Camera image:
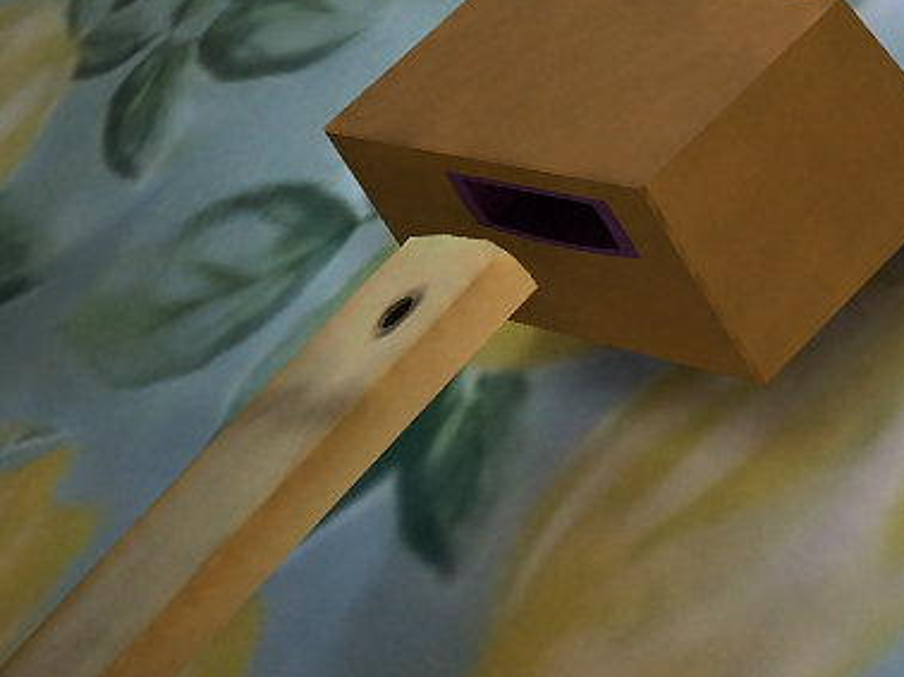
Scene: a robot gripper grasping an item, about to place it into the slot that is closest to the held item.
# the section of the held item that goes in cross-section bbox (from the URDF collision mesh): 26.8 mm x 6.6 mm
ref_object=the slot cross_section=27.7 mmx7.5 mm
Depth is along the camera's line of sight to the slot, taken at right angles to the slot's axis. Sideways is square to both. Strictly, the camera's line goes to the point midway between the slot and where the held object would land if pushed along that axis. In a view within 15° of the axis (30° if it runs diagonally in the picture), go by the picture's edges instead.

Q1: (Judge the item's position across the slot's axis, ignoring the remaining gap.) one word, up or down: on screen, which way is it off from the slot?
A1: up
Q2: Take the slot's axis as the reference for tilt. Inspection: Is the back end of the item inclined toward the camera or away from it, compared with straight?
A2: The back end is inclined 4° away from the camera.
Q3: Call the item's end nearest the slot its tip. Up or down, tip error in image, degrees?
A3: Up 3°
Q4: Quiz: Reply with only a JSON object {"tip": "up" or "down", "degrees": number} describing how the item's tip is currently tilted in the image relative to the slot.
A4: {"tip": "up", "degrees": 3}
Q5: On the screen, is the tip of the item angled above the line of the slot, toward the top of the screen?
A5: Yes
